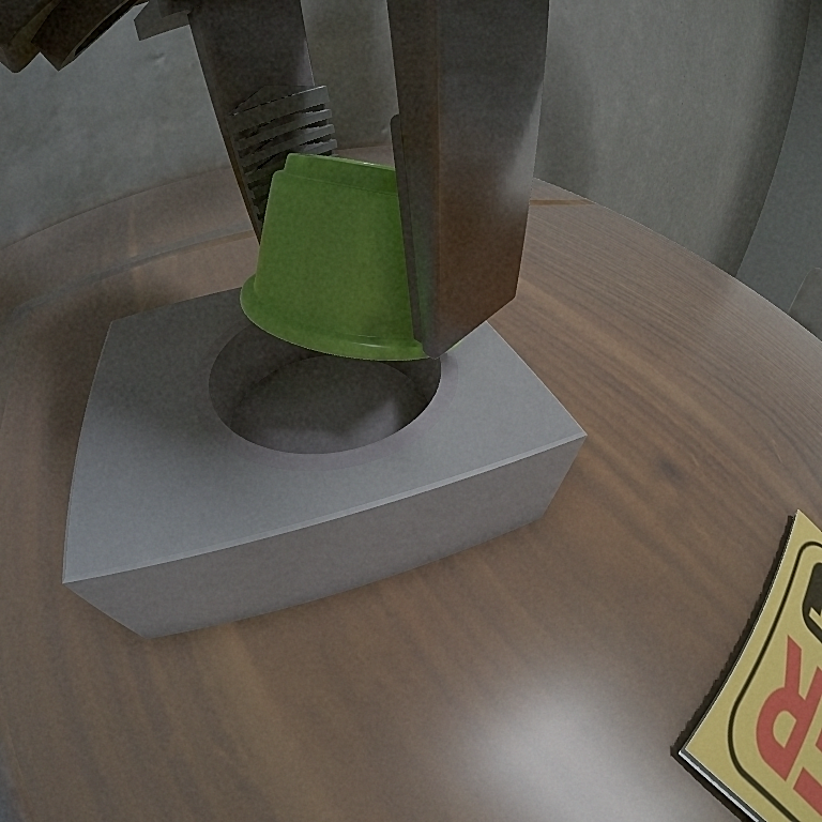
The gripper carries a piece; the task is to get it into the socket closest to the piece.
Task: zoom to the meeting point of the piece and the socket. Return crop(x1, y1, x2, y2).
crop(100, 80, 610, 590)
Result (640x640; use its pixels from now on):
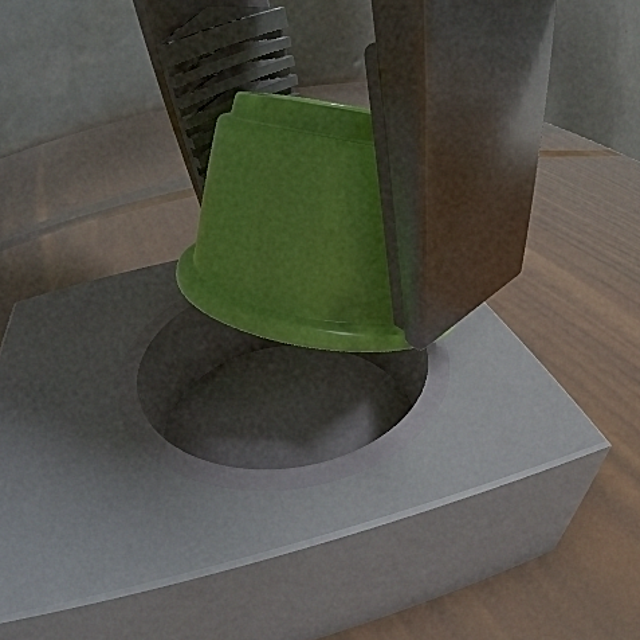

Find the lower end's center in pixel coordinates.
(319, 284)

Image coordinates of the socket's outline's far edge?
(279, 278)

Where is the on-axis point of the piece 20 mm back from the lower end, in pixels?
(340, 174)

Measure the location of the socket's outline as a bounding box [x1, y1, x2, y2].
[137, 278, 428, 468]

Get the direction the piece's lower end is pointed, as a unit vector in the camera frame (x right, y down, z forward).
[-0.22, 0.81, 0.55]

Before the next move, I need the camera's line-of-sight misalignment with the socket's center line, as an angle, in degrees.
52

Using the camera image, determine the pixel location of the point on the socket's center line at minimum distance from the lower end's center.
(275, 305)

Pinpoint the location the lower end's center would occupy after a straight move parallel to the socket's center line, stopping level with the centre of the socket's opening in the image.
(320, 330)

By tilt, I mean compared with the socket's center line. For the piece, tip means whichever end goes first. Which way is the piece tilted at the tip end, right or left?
Left

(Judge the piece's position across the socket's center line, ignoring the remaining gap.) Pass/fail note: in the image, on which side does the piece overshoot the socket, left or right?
Right

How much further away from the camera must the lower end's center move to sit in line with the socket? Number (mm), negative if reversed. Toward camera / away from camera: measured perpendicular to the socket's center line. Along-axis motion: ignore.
-5.8

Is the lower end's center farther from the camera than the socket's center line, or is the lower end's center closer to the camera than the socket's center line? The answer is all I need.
farther

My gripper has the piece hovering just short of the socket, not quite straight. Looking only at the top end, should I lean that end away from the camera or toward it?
Toward the camera.

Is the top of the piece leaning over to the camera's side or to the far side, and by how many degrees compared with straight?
To the far side, 9 degrees.
